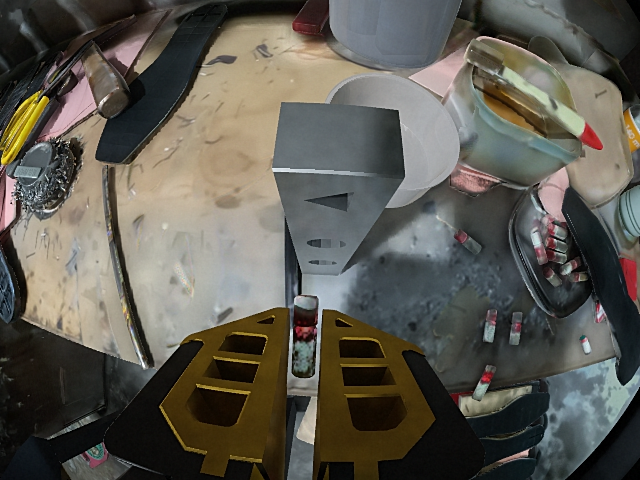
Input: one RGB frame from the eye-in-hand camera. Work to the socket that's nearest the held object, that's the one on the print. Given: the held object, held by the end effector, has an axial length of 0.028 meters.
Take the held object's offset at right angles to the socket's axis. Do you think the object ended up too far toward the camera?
Yes
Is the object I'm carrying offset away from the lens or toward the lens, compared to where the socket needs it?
It's offset toward the lens.
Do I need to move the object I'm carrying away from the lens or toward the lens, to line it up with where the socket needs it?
I need to move it away from the lens.
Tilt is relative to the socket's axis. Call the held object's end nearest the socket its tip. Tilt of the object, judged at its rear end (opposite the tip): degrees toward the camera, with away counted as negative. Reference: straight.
-7°
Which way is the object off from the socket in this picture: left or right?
left
